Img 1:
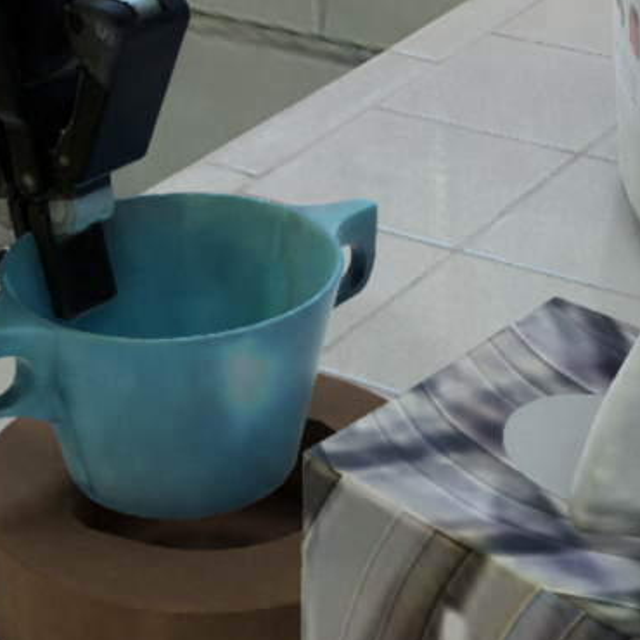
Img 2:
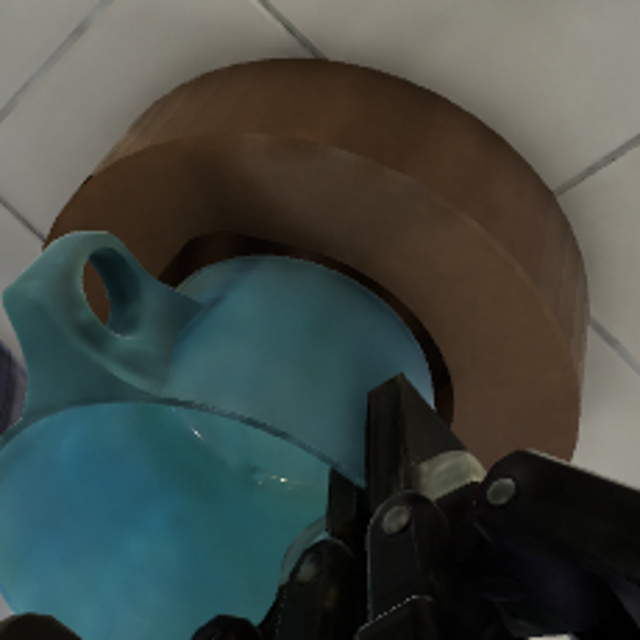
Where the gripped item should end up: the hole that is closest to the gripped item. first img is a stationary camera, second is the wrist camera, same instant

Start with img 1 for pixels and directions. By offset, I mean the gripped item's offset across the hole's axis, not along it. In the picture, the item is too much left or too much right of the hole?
Too much left

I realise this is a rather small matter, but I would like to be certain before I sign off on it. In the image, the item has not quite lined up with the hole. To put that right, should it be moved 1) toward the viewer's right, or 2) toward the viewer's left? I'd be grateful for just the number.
1

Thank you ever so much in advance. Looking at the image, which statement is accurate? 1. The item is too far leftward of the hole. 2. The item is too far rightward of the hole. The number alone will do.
1

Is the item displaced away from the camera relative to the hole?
Yes
